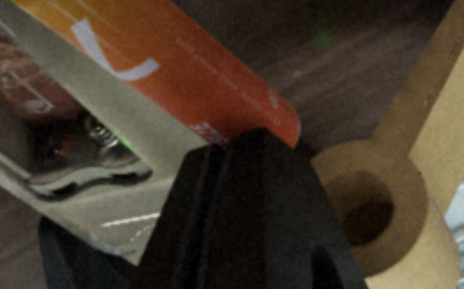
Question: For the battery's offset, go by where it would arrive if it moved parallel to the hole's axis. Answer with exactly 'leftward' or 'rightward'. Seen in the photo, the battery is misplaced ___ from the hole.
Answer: leftward
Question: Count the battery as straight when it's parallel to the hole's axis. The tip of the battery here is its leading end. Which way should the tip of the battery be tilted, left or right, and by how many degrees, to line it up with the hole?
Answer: Left, 12 degrees
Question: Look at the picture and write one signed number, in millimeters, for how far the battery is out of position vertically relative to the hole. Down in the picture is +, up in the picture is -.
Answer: +1 mm
